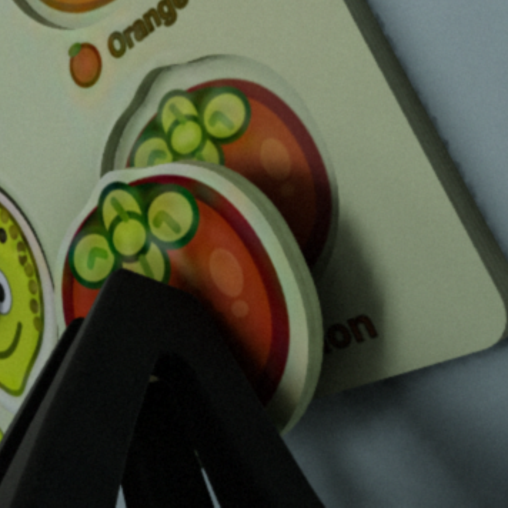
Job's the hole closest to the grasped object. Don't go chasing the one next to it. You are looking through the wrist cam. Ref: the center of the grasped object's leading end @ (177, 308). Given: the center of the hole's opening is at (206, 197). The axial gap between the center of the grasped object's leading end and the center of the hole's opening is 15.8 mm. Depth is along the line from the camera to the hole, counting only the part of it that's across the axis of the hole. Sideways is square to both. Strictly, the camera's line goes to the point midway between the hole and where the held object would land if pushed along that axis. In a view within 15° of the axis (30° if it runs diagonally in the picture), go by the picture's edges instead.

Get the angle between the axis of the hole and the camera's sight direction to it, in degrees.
41 degrees
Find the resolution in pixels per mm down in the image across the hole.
5.7
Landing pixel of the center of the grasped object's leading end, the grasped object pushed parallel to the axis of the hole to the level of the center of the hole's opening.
(238, 287)
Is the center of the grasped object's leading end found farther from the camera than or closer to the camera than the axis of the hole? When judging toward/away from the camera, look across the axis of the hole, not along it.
Closer
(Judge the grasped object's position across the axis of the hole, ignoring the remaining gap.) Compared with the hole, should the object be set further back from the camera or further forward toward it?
Further back
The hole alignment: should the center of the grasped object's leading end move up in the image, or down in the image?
Up
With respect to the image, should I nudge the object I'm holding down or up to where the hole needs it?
up
